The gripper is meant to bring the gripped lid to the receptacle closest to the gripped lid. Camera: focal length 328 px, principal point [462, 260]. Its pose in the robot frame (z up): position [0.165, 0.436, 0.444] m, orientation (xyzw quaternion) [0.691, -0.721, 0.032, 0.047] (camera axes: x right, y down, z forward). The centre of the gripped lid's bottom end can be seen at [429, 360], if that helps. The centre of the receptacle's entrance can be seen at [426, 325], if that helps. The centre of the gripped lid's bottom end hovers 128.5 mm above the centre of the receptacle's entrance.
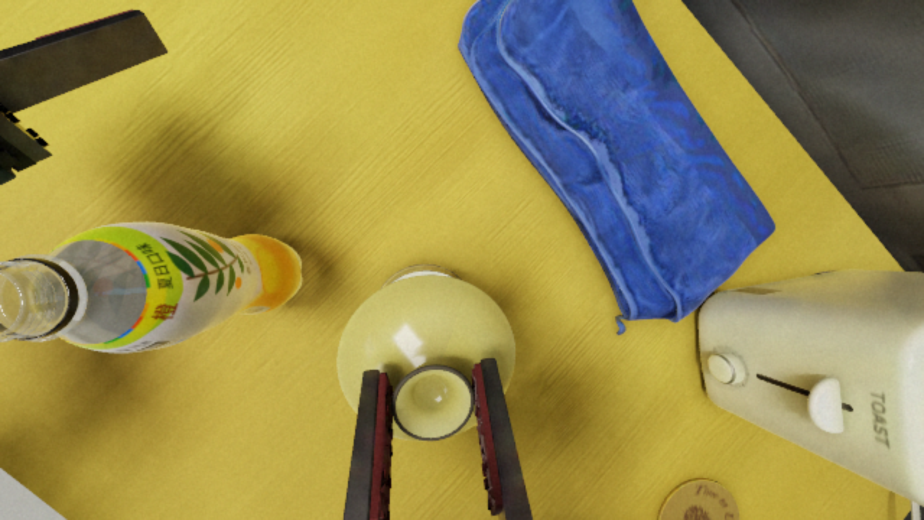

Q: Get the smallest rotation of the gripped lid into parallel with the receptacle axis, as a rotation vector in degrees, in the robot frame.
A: [-1, 9, 0]
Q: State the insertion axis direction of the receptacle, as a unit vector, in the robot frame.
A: [0.00, 0.00, -1.00]
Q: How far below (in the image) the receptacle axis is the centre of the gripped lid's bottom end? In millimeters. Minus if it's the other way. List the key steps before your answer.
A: Leading end at [429, 360], receptacle at [426, 325]
Gap along the axis ≈ 128.5 mm
Pushed straight in, it lands at [427, 309]
Its miss has a component of 16.3 px up in the image
Scale that way ≈ 1.22 px/mm
Offset = 16.3 / 1.22 = 13.4 mm
=> -13.4
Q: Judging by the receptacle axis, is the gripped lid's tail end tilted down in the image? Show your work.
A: Leading end at [429, 360]
30 mm back along its center line: [433, 402]
If it were straight, that would be at [430, 389]
The difference has a component of 13.9 px down in the image
At about 2.96 px/mm, that's 13.9 / 2.96 = 4.7 mm
Its tail end leans asin(4.7 / 30) = 9° that way, so its leading end points up in the image
=> Yes
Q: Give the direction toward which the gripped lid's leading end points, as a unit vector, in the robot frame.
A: [0.16, 0.02, -0.99]
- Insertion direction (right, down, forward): [-0.11, -0.02, 0.99]
